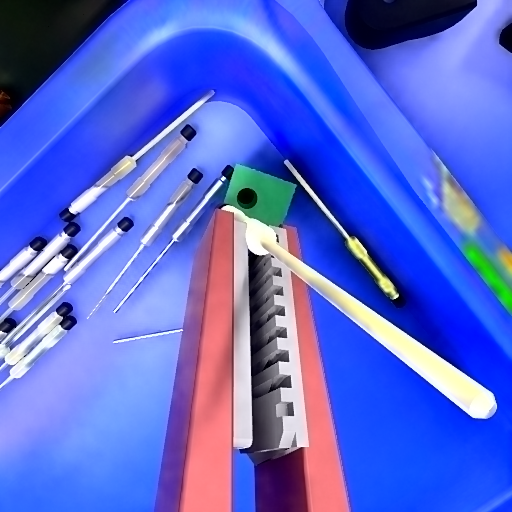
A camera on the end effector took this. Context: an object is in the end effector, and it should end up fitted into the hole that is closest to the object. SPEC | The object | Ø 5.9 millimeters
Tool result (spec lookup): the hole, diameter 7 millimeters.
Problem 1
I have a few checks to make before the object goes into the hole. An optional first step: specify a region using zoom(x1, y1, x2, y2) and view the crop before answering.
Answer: zoom(180, 150, 280, 250)
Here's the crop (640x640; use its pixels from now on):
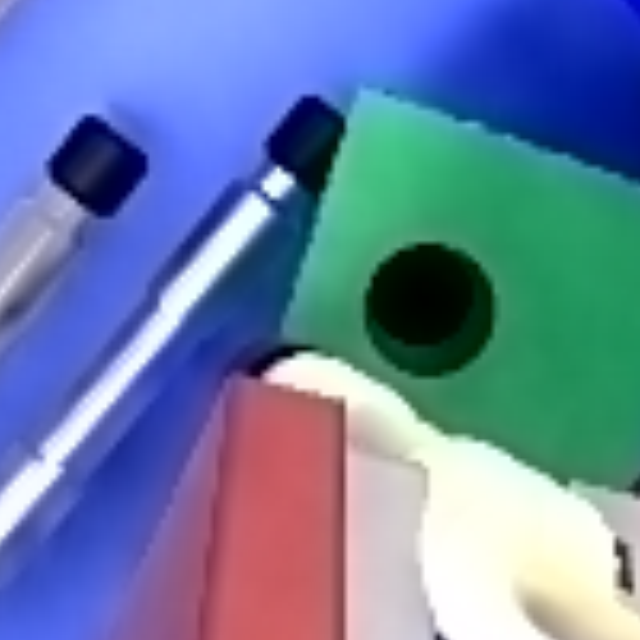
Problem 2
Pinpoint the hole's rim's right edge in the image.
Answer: [496, 310]
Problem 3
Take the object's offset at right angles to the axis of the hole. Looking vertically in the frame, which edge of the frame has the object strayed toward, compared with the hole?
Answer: The bottom edge
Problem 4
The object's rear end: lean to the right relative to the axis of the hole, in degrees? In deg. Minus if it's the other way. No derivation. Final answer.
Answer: 13.5
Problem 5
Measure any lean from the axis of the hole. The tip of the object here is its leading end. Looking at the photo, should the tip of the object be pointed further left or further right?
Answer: It should be pointed further right.
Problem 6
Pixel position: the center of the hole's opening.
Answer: [429, 310]
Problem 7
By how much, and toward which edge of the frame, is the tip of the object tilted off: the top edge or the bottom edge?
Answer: 3.9° toward the top edge
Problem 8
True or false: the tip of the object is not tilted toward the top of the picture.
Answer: False
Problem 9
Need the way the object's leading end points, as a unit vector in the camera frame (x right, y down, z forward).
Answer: [-0.28, -0.26, 0.92]
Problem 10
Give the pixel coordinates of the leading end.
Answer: [276, 393]
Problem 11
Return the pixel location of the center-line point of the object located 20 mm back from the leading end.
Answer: [368, 462]
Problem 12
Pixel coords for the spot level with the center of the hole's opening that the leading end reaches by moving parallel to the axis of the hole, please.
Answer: [284, 381]
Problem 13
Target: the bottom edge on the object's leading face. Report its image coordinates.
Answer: [276, 453]
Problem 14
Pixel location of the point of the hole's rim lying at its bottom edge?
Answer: [430, 378]
